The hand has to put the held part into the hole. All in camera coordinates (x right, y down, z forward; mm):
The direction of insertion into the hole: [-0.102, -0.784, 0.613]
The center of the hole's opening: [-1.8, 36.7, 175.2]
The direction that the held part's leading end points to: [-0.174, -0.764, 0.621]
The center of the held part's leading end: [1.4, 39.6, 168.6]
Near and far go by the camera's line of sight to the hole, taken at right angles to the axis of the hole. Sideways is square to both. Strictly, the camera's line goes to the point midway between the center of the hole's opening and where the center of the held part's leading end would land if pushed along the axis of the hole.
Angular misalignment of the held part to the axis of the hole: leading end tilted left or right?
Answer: Left

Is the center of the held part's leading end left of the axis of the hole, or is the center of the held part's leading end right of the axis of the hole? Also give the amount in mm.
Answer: Right, 2.8 mm

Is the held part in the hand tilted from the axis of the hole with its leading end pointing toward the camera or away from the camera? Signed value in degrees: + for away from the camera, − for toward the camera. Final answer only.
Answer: 1

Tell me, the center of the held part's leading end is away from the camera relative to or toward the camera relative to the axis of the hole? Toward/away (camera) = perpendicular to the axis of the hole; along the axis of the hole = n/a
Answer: Toward
